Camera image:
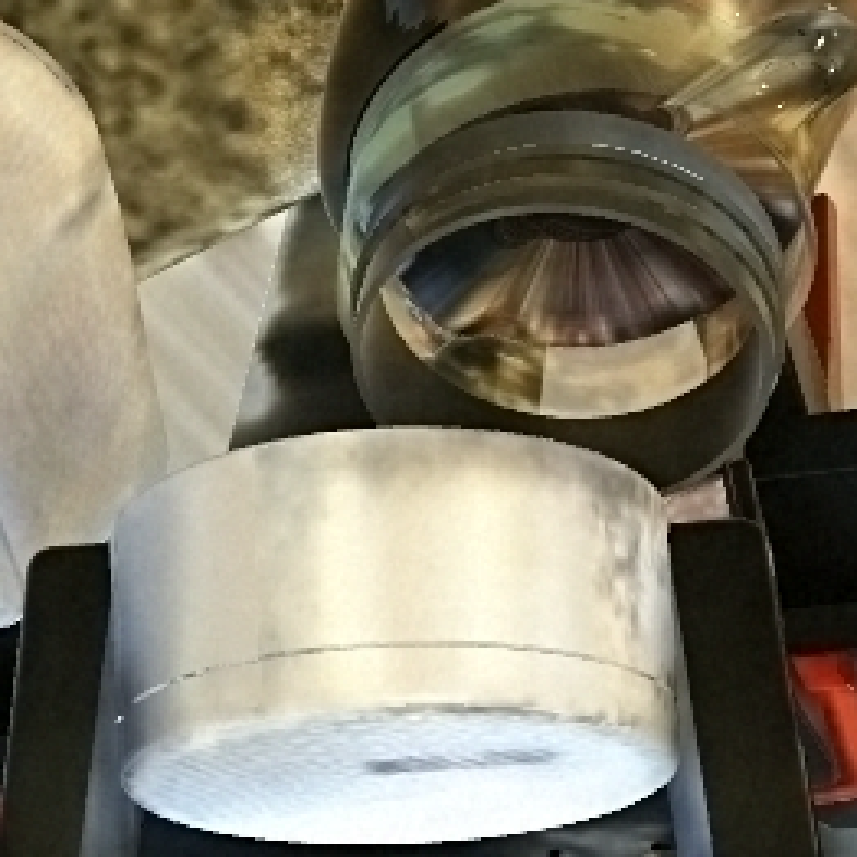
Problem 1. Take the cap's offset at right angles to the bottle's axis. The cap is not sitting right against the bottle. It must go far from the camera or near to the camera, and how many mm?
Near to the camera, by 1 mm.

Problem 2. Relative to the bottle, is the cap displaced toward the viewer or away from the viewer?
Away from the viewer

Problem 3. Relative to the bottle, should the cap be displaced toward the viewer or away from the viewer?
Toward the viewer

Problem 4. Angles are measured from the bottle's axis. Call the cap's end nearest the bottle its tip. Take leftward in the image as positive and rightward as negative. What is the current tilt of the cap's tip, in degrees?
11°

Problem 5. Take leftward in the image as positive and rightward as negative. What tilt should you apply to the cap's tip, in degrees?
-11°

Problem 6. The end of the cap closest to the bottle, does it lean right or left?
It leans left.

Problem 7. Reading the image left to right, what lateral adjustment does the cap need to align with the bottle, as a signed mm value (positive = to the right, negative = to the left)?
+11 mm

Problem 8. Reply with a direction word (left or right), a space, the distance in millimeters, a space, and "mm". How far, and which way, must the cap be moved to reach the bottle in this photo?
right 11 mm

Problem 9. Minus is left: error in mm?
-11 mm

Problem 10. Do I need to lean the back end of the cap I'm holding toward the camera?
Yes.

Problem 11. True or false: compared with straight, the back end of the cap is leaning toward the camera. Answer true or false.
false
